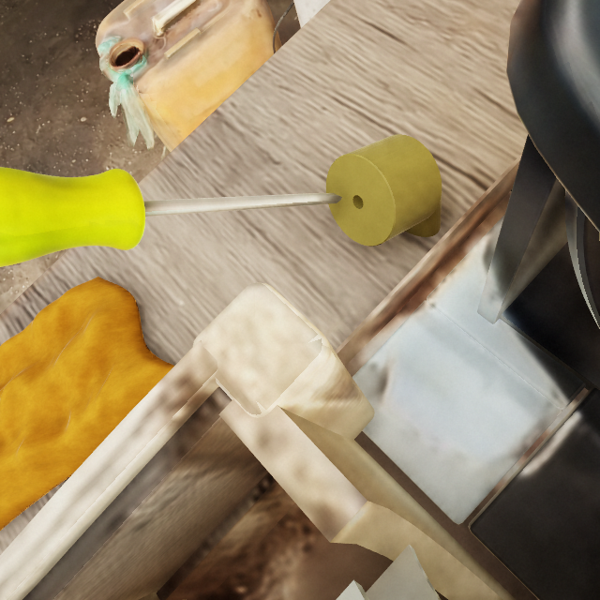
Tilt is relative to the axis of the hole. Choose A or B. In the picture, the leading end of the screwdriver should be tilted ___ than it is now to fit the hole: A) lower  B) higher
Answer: B

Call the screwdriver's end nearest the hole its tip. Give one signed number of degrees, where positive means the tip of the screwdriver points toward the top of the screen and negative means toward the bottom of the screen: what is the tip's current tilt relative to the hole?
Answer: -14

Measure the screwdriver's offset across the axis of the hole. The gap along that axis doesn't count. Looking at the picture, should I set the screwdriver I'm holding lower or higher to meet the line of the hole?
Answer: lower

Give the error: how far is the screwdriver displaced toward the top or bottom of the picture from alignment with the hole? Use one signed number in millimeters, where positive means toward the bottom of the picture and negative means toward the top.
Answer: -4.8 mm

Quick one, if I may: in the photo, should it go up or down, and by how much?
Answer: Down, 4.8 mm

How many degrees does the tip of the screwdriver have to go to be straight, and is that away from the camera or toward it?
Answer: 11°, toward the camera

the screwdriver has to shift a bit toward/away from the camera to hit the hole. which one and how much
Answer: toward, 7.9 mm

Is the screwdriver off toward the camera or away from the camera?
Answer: away from the camera

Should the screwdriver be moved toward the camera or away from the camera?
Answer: toward the camera
